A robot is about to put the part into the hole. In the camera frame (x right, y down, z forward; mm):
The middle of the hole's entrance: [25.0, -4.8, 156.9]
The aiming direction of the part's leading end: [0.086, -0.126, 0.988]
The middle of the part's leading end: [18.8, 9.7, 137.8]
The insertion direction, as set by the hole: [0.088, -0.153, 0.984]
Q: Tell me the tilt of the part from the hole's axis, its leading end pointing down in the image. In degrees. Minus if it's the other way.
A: 2
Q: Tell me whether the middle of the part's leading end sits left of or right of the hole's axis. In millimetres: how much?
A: left, 4.4 mm
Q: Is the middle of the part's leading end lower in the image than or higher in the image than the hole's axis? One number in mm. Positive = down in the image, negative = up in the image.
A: 11.5
